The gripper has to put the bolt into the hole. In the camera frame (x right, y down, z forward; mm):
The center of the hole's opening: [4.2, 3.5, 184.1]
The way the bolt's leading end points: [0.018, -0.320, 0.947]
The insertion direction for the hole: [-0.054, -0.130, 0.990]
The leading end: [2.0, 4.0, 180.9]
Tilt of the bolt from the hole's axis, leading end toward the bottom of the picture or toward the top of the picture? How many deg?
Up, 11.2°
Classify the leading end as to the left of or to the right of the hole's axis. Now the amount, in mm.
Left, 2.4 mm
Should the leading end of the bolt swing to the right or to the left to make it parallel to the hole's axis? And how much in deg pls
Left, 4.1°
